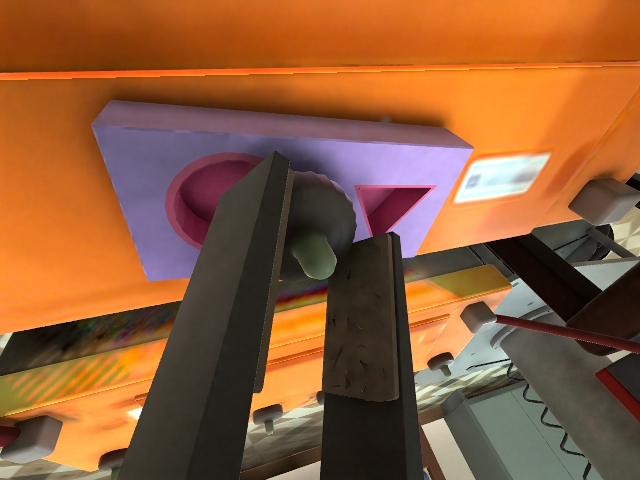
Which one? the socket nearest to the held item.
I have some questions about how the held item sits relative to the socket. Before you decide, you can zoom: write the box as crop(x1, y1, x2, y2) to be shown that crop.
crop(130, 0, 500, 370)
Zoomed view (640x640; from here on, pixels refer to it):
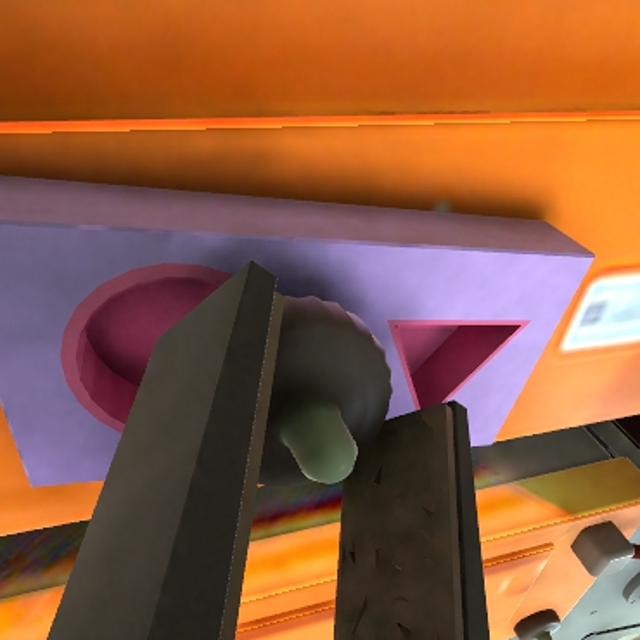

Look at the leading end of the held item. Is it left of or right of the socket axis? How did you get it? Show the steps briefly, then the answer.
Leading end at (288, 385), socket at (184, 366)
Gap along the axis ≈ 11.4 mm
Pushed straight in, it lands at (276, 350)
Its miss has a component of 93.3 px right
Scale that way ≈ 5.07 px/mm
Offset = 93.3 / 5.07 = 18.4 mm
So: Right

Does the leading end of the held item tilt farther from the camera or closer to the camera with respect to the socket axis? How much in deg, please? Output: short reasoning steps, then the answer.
If it were straight, the held item would be seen about 41° from end-on
It's seen about 35° from end-on
Its tail end leans 41 - 35 = 6° closer to the camera, so its leading end points farther from the camera
So: Farther, 6°

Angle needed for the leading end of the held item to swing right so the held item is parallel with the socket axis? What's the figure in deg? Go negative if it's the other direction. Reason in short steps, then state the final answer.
Leading end at (288, 385)
20 mm back along its center line: (325, 450)
If it were straight, that would be at (315, 463)
The difference has a component of 11.1 px right
At about 6.31 px/mm, that's 11.1 / 6.31 = 1.8 mm
Its tail end leans asin(1.8 / 20) = 5° that way, so its leading end points left
So: 5

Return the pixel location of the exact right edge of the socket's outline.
(280, 348)

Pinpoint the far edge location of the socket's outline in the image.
(205, 433)
